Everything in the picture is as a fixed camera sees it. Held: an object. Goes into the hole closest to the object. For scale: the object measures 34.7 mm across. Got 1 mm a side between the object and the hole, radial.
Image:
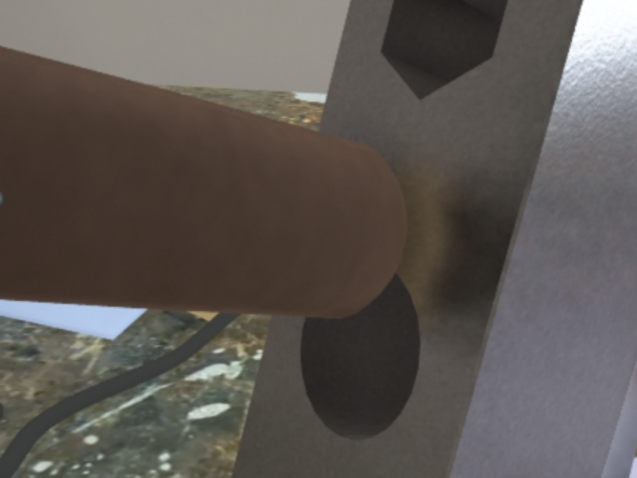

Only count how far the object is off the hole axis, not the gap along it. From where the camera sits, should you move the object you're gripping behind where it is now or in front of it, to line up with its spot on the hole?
Behind
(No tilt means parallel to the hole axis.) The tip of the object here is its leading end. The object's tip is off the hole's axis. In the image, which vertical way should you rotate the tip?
Down
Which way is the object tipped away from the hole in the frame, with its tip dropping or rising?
rising
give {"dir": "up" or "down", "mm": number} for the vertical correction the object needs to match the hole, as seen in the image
{"dir": "down", "mm": 23.1}
